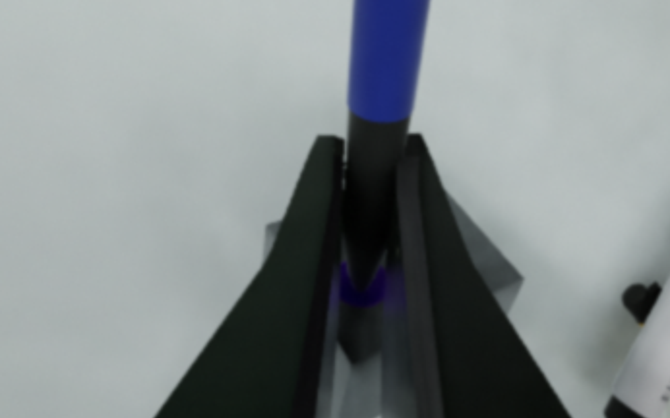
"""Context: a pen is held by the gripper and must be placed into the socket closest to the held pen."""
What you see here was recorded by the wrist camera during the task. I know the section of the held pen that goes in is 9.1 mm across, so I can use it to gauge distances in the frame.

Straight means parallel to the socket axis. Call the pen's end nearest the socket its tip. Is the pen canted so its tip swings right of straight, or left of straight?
Right
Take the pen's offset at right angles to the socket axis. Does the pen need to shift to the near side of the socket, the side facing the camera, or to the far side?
far
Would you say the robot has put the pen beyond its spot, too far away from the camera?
No
